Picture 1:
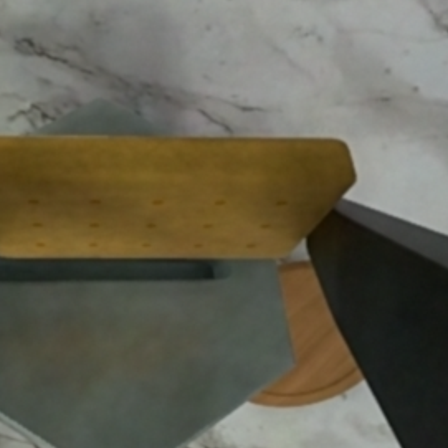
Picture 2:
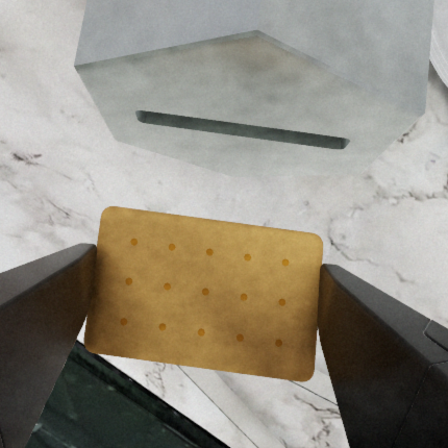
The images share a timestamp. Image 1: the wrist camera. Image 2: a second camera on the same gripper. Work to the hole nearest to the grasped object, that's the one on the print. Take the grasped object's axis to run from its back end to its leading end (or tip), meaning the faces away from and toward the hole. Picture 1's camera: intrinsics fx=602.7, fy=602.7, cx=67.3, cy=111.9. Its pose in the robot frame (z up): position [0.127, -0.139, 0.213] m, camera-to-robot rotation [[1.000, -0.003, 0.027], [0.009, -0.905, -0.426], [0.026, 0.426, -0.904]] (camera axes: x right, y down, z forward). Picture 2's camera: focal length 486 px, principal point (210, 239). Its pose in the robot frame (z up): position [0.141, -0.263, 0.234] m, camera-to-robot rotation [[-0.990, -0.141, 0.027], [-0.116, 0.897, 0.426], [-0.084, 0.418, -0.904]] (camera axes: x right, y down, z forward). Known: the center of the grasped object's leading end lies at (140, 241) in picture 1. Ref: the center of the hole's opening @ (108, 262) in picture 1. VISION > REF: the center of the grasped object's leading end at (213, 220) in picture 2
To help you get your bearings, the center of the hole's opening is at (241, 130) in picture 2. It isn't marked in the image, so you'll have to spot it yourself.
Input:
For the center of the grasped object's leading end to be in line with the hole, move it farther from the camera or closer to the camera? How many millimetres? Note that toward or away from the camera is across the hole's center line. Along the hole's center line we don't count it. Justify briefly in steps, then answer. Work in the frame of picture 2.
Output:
Picture 2: leading end at (213, 220), hole at (241, 130)
Picture 1: leading end at (140, 241), hole at (108, 262)
Let g be the gap along the axis, d the offset away from picture 2's camera, and s the offset to the right in picture 2
s ≈ -4.0 mm
In picture 2 it looks 23.8 mm out along the axis: 0.93 g + 0.37 d + 0.01 s = 23.8
In picture 1 it looks 5.5 mm out along the axis: 0.3 g + 0.91 d - 0.28 s = 5.5
Solving: g = 27.3 mm, d = -4.2 mm
Answer: Farther, 4.2 mm

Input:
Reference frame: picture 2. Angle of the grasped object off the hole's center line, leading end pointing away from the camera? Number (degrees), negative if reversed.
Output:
-1

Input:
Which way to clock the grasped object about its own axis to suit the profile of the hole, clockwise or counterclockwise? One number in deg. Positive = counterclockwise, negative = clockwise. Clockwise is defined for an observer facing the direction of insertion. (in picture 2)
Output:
1
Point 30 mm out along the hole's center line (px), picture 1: (120, 217)
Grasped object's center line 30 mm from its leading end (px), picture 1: (162, 175)
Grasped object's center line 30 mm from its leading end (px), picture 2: (197, 336)
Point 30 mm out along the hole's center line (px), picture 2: (226, 235)
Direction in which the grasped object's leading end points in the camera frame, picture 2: [0.13, -0.98, 0.13]
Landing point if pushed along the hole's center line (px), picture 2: (227, 122)
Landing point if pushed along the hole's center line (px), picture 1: (126, 279)

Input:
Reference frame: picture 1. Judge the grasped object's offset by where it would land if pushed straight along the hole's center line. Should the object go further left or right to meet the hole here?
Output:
left
